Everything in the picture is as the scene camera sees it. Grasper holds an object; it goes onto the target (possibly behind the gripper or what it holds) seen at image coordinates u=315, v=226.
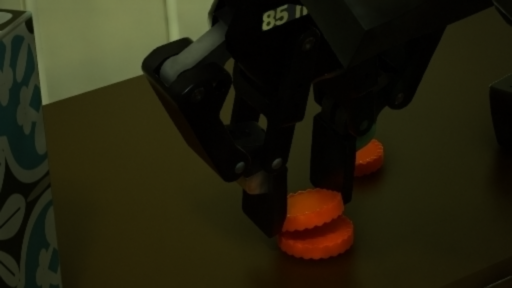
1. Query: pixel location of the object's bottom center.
(307, 217)

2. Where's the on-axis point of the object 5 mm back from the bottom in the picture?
(304, 205)

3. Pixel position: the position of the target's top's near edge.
(315, 245)

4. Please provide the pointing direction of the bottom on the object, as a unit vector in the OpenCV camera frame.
[0.24, 0.93, 0.27]

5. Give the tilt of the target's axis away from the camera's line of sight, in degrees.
61.1 deg

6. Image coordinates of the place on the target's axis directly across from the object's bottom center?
(314, 215)

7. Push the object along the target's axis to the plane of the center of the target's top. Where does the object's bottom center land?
(307, 227)

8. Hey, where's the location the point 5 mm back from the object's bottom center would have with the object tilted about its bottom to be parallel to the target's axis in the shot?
(306, 206)

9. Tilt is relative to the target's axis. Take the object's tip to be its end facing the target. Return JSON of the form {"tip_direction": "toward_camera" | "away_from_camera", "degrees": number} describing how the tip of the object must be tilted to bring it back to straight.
{"tip_direction": "away_from_camera", "degrees": 9.5}

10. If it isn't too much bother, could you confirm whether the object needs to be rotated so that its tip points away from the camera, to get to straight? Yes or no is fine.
Yes

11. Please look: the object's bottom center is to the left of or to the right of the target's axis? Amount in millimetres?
Left, 3 mm

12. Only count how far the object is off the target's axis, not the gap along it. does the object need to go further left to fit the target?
no

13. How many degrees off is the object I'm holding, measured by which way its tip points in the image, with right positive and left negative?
11.2°

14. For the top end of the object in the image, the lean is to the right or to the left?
left

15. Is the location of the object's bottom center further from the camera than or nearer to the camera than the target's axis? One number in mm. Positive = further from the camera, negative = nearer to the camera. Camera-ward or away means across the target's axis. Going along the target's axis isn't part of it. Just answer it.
-1

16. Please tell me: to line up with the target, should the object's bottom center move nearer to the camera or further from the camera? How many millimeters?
Further, 1 mm
